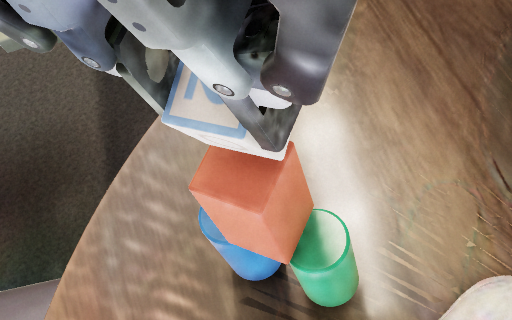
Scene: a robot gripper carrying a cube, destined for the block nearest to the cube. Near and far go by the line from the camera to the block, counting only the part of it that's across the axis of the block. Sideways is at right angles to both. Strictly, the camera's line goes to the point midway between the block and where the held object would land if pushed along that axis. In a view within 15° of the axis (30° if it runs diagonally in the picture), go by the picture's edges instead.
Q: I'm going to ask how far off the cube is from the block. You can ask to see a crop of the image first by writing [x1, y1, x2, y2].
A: [110, 20, 350, 260]
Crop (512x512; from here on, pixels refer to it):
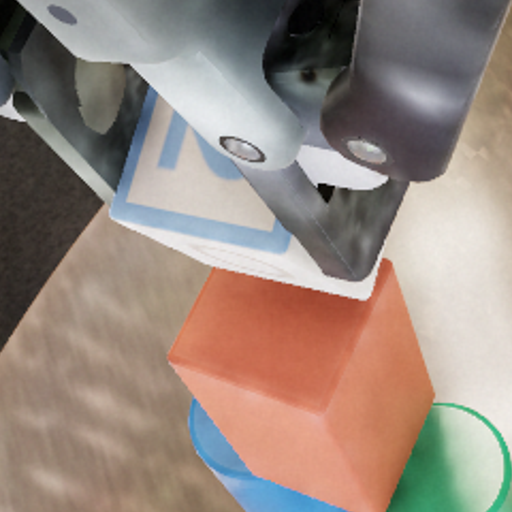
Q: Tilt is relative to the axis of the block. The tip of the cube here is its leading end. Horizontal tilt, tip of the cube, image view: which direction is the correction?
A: Left
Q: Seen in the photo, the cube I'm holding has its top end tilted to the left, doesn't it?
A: Yes
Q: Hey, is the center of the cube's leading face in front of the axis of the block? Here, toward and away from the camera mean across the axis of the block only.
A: No
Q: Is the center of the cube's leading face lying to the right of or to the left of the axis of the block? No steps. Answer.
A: Right
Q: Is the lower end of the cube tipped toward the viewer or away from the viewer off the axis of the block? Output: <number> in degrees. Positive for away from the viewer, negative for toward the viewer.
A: +7
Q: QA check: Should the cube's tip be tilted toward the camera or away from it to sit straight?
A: The tip should be tilted 7° toward the camera.
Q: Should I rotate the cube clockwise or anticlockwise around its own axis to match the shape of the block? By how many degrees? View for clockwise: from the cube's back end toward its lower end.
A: 3 degrees clockwise
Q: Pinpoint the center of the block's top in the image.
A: x=278, y=308
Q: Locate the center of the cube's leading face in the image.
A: x=312, y=192
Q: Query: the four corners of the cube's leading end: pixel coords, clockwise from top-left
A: x=258, y=91, x=423, y=116, x=371, y=303, x=207, y=265
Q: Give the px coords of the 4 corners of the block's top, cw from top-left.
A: x=238, y=210, x=394, y=257, x=321, y=416, x=161, y=358
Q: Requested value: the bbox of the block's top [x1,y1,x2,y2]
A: [161, 210, 394, 416]
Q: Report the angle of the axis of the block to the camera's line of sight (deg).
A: 29
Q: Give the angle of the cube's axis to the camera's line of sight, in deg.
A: 30
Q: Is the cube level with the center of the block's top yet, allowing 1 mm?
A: No
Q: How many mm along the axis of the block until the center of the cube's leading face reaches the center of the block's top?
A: 13.0 mm
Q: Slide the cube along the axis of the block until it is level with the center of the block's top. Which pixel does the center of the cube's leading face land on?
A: x=328, y=232
